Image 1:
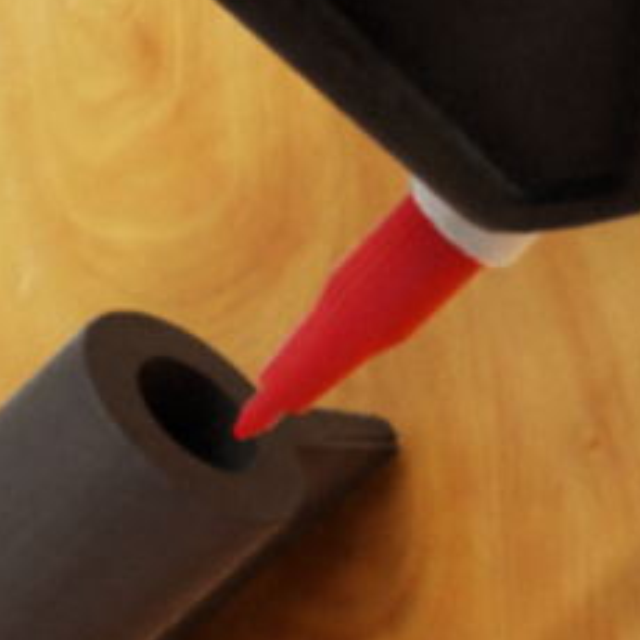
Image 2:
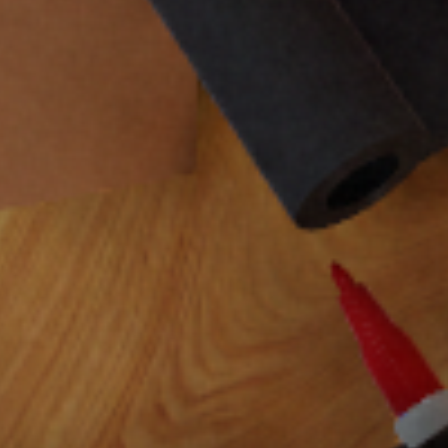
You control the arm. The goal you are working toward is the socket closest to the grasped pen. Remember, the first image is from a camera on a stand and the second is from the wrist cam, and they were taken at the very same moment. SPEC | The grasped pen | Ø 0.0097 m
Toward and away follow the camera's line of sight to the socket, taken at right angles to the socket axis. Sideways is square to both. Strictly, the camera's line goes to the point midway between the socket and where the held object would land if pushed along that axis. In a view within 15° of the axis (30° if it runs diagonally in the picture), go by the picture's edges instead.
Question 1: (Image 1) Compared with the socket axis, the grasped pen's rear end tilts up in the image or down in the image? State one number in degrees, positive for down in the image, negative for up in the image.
-1.9
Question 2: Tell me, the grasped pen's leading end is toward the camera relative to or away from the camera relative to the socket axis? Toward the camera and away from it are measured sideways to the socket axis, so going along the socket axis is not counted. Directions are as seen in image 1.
toward
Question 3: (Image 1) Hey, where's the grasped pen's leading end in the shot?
x=238, y=434
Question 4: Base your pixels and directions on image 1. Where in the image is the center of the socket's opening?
x=199, y=414
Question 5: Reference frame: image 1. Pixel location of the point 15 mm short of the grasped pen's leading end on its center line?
x=372, y=302
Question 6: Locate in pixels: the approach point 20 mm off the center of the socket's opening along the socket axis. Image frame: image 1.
x=371, y=254
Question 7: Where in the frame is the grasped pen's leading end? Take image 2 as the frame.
x=332, y=263
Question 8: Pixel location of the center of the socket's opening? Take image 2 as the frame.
x=363, y=182
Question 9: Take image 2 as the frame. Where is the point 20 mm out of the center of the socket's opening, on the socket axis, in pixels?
x=442, y=300
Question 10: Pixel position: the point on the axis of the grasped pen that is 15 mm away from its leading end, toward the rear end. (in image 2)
x=388, y=351
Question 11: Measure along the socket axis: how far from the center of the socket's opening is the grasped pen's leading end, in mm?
6.1 mm
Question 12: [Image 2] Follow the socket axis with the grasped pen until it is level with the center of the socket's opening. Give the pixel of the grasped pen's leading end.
x=310, y=228
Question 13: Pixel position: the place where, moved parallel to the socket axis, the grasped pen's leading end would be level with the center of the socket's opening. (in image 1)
x=183, y=485
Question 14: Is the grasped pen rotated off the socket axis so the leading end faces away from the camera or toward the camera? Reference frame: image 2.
away
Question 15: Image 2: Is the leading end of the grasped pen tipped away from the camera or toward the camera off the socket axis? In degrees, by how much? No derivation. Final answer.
away, 1.9°
